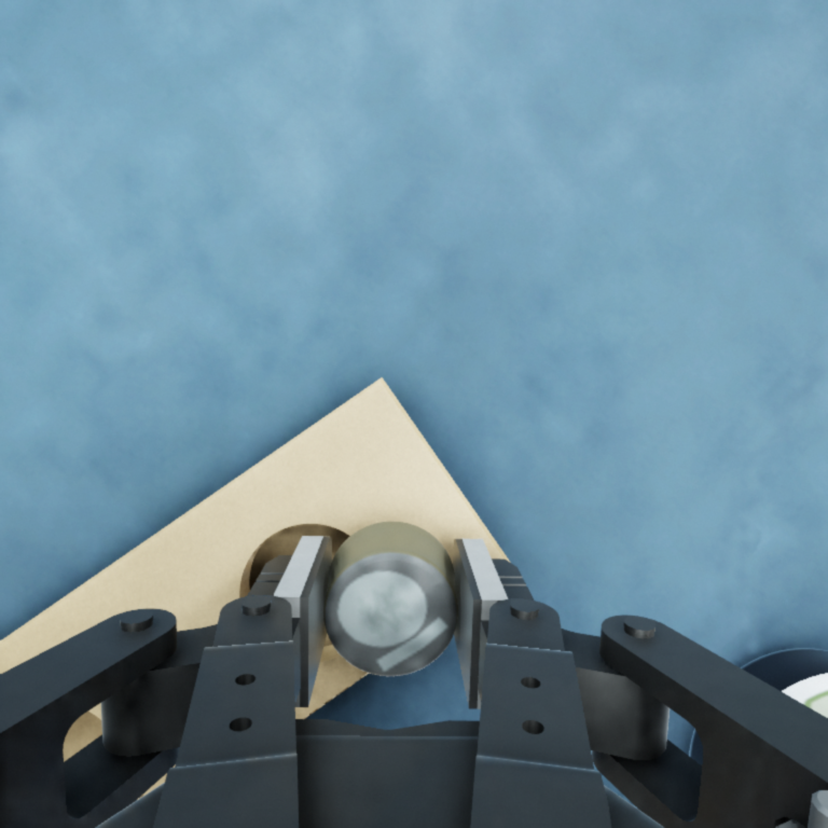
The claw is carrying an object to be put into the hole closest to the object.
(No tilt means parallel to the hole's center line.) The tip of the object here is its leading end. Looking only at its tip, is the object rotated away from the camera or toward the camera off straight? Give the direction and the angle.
Toward the camera, 9°
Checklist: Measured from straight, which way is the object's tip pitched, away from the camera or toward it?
The tip is pitched 9° toward the camera.
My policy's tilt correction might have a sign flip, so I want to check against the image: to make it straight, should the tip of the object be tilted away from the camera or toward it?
The tip should be tilted away from the camera.
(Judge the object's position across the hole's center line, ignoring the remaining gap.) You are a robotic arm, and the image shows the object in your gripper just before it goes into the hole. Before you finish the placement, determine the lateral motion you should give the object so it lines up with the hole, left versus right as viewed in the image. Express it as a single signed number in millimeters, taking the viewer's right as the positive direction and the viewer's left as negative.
-19.0 mm
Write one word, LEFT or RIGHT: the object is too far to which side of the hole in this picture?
RIGHT
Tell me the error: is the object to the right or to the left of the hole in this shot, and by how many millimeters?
To the right, 19.0 millimeters
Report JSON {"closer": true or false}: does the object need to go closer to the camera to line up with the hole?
{"closer": false}
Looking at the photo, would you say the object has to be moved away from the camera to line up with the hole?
Yes
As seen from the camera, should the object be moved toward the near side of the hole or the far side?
far
